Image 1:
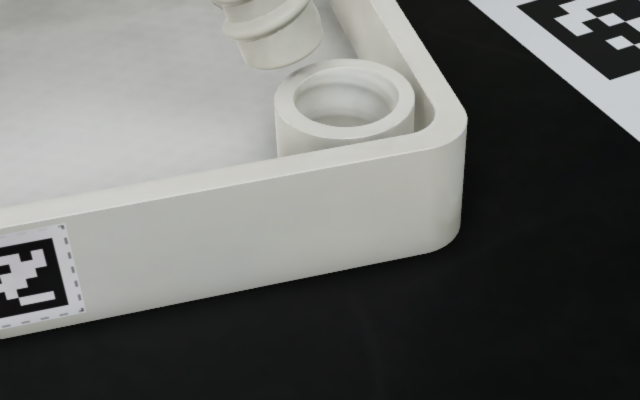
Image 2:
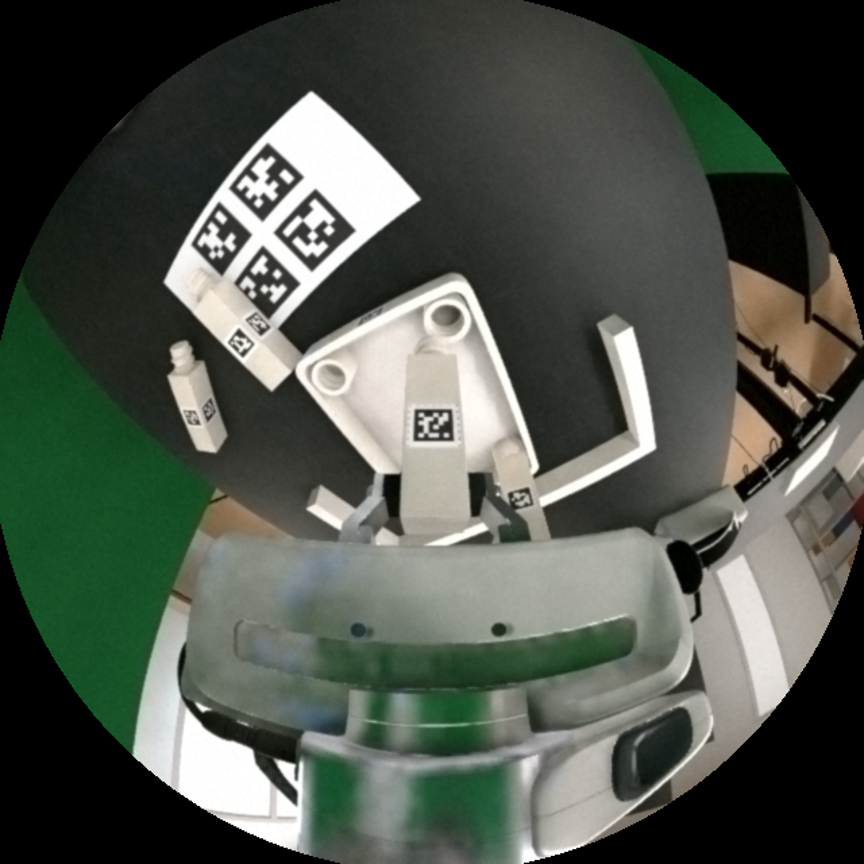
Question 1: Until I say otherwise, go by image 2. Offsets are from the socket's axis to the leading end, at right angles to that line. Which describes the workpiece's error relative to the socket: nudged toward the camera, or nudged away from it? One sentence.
It's nudged away from the camera.
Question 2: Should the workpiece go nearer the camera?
Yes
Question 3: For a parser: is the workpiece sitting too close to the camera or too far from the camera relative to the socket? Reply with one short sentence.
It is too far from the camera.
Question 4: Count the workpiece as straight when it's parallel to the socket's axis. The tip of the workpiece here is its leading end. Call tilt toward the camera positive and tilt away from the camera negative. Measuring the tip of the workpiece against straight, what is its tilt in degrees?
+16°
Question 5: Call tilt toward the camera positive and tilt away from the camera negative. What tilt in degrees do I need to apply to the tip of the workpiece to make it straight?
-16°
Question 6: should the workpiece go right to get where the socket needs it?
yes
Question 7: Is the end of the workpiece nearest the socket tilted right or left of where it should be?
right
